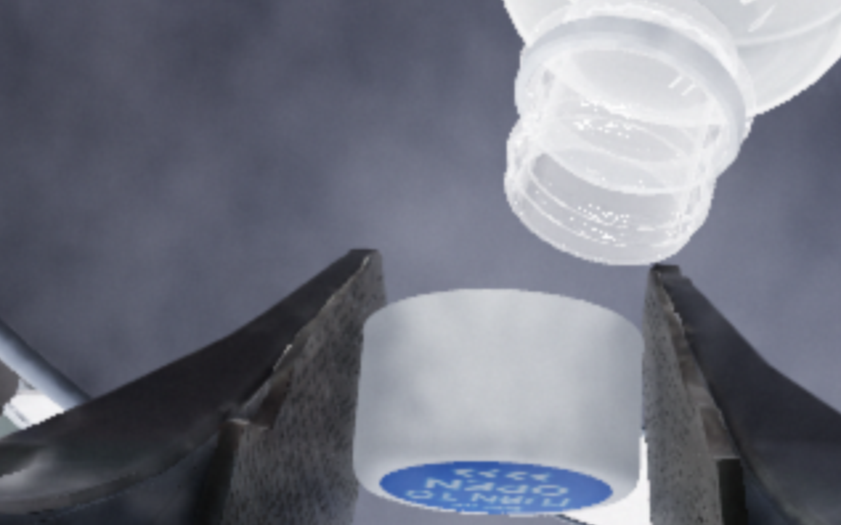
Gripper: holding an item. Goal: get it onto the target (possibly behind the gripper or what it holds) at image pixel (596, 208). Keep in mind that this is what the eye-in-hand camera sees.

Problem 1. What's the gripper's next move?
Swing the item's back end 15.4° to the left and 9.3° nearer to the camera, pivoting on its leading end. Move the item 5.6 mm to the right and 5.8 mm further from the camera. Then guide it straight on.
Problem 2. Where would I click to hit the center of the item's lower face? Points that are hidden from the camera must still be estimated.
(503,340)
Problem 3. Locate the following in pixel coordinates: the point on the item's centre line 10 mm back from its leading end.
(499,429)
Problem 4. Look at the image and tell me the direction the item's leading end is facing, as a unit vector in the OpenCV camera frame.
[0.03, -0.90, 0.44]
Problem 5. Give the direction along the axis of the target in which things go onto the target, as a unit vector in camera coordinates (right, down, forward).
[0.27, -0.77, 0.58]
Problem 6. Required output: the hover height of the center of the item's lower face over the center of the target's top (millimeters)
25.6
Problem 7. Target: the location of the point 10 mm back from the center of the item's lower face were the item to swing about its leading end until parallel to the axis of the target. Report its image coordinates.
(475,419)
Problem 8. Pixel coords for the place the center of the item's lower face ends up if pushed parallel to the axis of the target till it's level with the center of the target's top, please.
(563,168)
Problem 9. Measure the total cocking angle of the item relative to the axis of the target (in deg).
18.0
